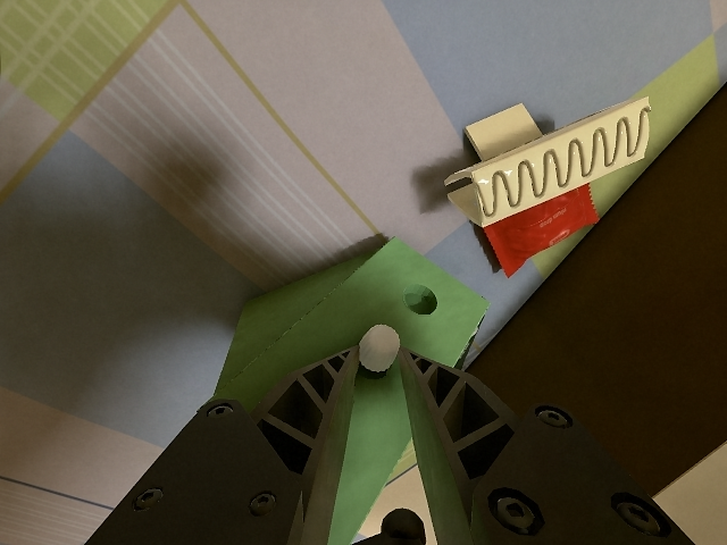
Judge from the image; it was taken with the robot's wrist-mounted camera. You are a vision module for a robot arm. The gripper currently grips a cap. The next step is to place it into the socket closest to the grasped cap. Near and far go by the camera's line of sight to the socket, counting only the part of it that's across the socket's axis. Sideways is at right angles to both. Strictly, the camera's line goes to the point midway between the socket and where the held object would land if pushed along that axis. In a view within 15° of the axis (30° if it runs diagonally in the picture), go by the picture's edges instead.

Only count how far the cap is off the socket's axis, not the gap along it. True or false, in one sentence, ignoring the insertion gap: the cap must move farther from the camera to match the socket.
False, it must not move farther from the camera.
